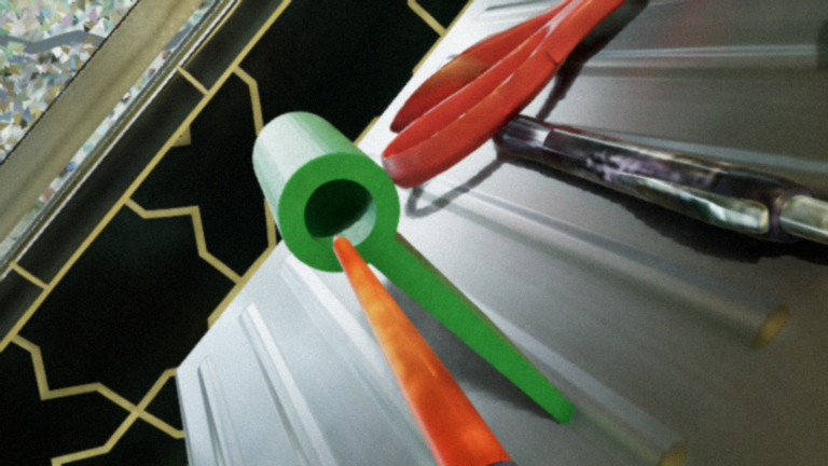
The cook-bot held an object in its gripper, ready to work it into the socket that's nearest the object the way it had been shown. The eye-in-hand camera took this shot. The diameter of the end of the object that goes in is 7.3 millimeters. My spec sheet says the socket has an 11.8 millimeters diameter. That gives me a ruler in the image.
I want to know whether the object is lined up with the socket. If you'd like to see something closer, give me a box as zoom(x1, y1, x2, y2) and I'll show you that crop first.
zoom(210, 150, 470, 410)
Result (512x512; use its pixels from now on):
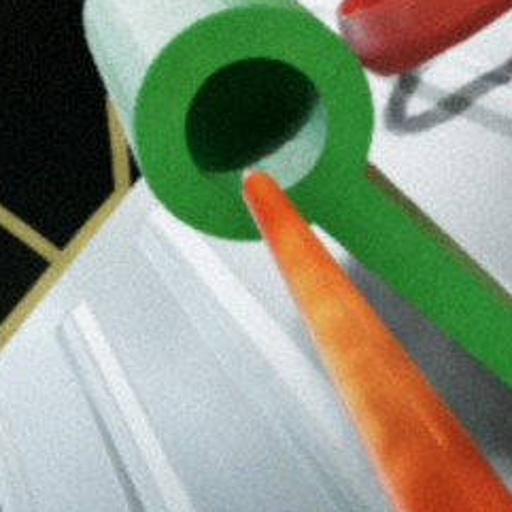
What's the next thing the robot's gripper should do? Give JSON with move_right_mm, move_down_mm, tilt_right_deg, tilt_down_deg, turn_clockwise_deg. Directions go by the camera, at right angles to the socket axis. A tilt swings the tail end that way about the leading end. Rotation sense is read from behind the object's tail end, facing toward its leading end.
{"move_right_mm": 1.4, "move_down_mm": -2.8, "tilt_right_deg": -11, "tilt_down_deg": -21, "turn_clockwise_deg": 0}
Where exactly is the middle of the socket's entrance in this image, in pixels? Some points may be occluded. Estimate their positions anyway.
[257, 127]
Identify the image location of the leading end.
[244, 166]
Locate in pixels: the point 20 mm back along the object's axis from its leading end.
[345, 328]
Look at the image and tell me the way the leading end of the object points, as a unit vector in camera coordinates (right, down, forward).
[-0.44, -0.59, 0.68]
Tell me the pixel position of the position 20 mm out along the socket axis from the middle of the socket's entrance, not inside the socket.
[311, 201]
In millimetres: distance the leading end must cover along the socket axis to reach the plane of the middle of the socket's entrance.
1.4 mm
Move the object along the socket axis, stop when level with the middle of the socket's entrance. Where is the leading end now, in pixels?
[241, 161]
